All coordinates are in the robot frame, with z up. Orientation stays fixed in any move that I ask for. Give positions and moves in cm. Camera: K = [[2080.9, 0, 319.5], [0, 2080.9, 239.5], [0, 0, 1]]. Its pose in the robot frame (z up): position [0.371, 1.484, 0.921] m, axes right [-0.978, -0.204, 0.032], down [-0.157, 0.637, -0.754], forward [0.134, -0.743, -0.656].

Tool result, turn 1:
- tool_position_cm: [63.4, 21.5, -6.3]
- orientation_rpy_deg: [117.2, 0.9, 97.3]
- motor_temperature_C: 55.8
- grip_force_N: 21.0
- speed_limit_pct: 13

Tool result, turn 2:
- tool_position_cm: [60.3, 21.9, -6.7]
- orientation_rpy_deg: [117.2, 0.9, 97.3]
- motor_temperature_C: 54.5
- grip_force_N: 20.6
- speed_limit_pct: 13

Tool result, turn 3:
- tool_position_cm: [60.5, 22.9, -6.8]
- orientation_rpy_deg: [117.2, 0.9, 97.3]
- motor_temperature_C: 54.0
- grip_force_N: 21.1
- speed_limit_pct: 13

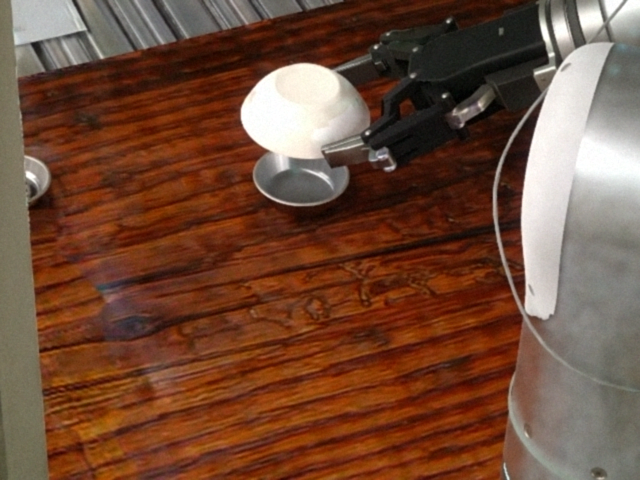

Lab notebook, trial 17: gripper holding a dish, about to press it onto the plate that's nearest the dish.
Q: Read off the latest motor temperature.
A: 54.0 C

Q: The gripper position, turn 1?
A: [63.4, 21.5, -6.3]

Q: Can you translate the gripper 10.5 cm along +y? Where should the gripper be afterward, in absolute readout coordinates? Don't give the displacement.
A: [60.5, 33.4, -6.8]

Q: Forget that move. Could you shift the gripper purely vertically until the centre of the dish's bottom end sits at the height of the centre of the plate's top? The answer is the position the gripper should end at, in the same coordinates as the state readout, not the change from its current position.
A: [60.5, 22.9, -12.1]
